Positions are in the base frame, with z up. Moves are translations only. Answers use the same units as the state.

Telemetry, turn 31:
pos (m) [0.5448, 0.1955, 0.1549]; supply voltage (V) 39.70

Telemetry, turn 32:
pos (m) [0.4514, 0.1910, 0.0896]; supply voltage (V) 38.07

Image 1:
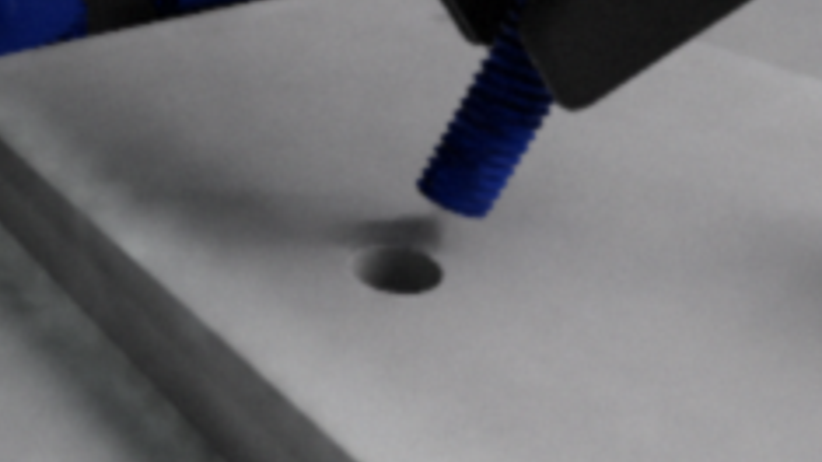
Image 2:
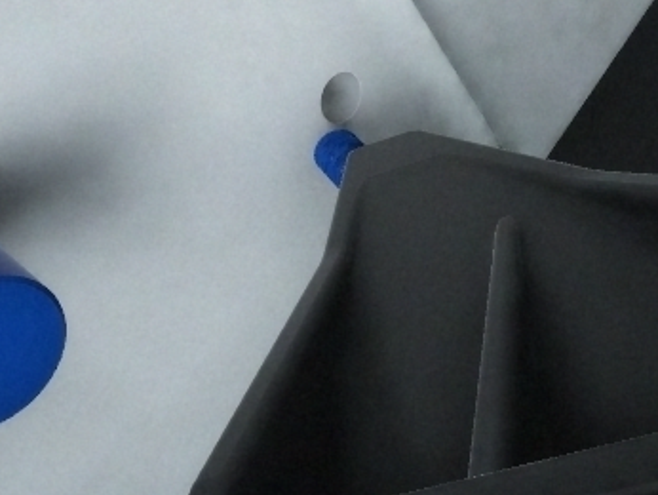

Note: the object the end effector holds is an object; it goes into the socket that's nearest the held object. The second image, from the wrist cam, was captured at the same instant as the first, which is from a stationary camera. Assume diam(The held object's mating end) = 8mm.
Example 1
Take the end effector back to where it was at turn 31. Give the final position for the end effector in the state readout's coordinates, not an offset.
[0.5448, 0.1955, 0.1549]
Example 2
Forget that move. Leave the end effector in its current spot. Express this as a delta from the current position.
[0.0000, 0.0000, 0.0000]
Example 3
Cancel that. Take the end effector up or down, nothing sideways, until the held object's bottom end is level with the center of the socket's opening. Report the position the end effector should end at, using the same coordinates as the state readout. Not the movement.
[0.4514, 0.1910, 0.0851]
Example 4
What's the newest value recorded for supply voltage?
38.07 V
